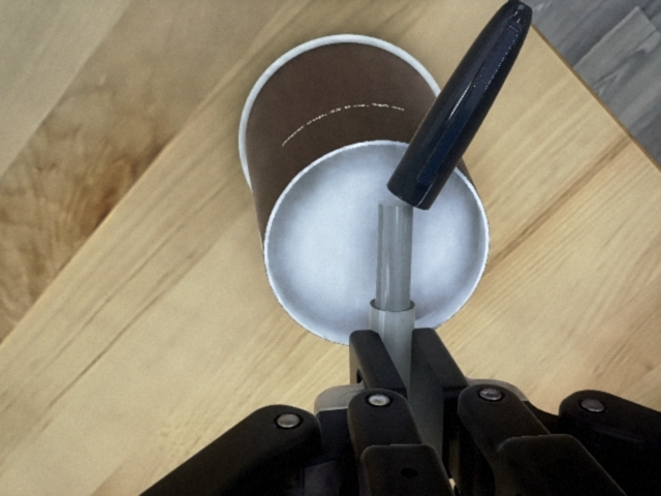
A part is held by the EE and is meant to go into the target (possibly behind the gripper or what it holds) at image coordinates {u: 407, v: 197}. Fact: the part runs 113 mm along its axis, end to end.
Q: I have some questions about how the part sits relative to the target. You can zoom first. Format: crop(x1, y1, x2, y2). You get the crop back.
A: crop(300, 140, 480, 320)
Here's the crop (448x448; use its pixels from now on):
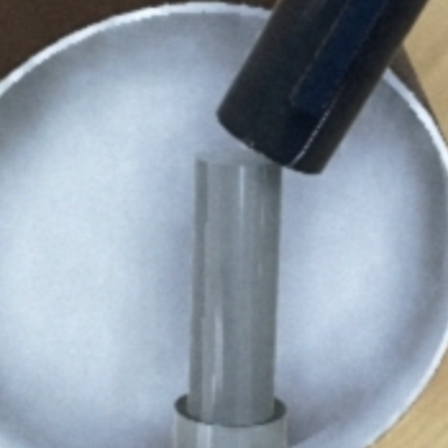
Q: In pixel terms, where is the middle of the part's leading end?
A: (238, 156)
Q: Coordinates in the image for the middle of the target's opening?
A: (267, 143)
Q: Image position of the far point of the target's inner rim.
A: (273, 133)
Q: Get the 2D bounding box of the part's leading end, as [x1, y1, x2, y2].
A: [194, 148, 283, 165]
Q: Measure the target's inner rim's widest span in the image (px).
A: 103 px
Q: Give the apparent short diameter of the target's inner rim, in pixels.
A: 23 px
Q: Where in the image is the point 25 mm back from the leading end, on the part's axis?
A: (230, 392)
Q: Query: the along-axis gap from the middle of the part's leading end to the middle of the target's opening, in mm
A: 2.6 mm
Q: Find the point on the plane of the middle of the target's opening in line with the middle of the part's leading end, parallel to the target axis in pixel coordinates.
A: (251, 134)
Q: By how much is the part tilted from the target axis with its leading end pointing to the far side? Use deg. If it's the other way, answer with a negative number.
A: +1
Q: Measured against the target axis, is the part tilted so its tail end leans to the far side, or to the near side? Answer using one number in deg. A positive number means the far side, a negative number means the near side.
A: -1
